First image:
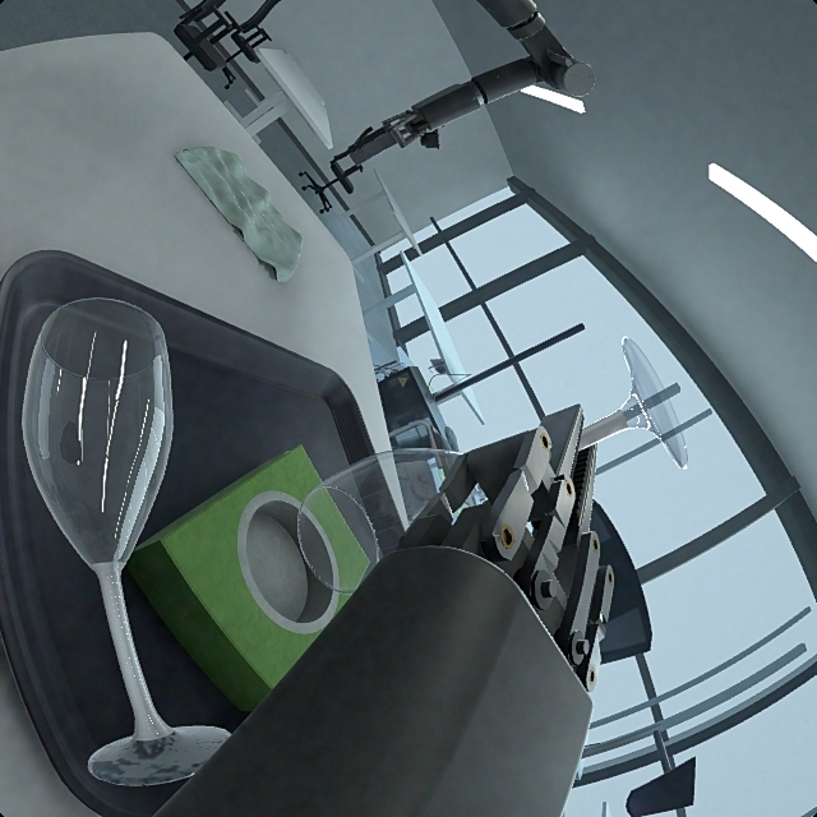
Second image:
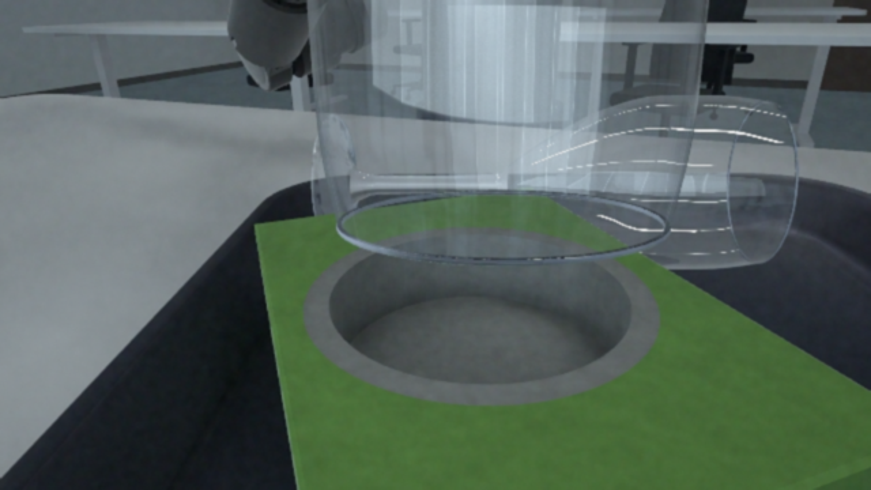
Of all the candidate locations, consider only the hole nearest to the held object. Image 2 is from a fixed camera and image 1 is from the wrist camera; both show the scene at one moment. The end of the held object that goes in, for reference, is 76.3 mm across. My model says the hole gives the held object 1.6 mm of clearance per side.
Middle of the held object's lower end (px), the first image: [340, 539]
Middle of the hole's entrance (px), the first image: [294, 560]
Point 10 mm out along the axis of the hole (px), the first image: [306, 556]
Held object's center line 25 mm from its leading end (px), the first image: [370, 528]
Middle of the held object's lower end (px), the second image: [498, 221]
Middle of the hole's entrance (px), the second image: [477, 291]
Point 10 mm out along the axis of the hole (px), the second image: [478, 258]
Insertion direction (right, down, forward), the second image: [0.02, 0.91, 0.41]
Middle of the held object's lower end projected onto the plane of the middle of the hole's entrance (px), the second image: [495, 325]
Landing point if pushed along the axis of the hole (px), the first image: [307, 550]
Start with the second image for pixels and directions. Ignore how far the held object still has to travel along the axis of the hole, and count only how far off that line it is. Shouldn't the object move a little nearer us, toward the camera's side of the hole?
No
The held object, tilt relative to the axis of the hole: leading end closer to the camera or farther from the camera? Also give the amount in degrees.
9° closer
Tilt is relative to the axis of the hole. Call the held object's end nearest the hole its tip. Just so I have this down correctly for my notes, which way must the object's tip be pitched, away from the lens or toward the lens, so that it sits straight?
Away
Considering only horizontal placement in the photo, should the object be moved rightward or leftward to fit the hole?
It should be moved leftward.
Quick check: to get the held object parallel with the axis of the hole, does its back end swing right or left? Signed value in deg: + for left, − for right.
-1
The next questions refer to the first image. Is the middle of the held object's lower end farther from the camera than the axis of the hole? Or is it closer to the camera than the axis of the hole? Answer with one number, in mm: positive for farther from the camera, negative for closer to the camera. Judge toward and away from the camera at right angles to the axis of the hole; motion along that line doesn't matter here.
+17.3
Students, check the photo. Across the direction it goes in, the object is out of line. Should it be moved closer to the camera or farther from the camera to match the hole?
Closer
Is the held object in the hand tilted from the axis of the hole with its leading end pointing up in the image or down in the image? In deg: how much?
0°
